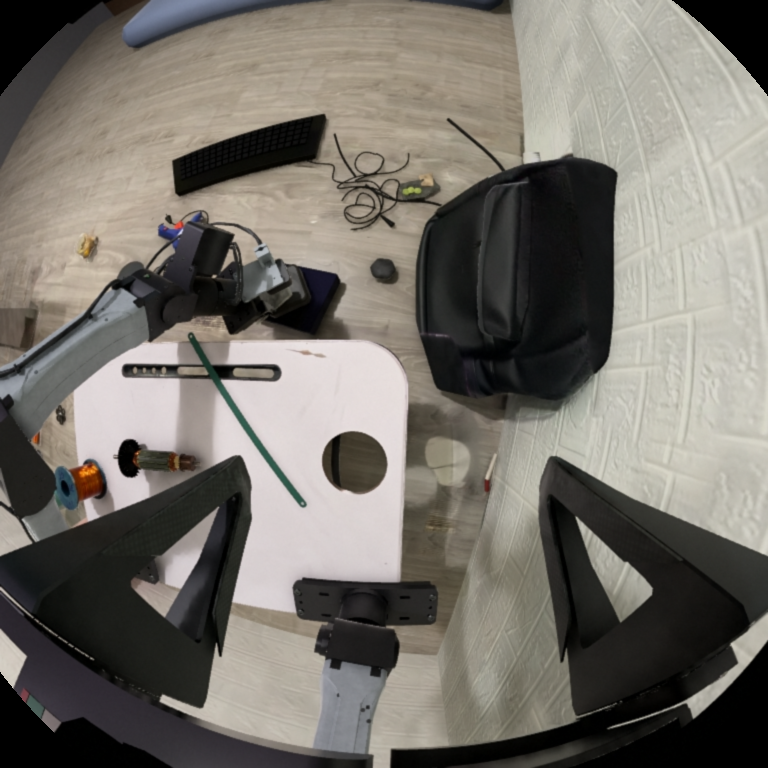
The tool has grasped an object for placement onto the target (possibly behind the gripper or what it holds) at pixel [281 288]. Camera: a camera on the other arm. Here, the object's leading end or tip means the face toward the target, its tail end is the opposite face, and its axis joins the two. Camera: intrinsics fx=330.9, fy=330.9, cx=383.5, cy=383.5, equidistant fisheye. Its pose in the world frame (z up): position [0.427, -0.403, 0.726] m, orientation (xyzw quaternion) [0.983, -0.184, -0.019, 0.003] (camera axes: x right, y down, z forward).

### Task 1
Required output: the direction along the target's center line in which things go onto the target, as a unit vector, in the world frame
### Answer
[0.00, 0.00, -1.00]

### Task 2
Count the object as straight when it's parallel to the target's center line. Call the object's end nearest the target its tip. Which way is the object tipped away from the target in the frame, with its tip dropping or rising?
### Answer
rising

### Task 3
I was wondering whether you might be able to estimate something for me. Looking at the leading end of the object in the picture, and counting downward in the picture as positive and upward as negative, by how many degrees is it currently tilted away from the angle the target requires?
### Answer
-12.3°

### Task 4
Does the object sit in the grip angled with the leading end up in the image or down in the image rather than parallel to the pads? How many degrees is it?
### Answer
Unclear from this view: probably between 34.0° up and 12.0° down. A closer look or another angle would help.

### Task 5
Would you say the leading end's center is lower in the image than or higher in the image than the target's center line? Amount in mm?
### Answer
lower, 27 mm

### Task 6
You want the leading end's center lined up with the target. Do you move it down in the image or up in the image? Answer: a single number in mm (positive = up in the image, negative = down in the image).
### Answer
+27

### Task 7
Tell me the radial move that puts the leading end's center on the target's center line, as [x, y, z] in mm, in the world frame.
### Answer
[19.8, 21.6, 0.0]

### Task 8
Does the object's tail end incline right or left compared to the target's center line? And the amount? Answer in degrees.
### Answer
left, 20.6°

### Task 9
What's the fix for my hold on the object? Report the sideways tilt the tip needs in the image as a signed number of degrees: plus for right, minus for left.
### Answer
-20.6°
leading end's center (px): (269,298)
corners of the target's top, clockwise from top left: (257,279), (295,261), (308,298), (268,315)
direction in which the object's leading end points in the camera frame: [0.39, -0.22, 0.90]

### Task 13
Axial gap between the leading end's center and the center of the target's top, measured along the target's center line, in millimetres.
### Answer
Unclear from this far: probably 0 to 41 mm. A closer look would help.
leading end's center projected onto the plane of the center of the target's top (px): (275,302)
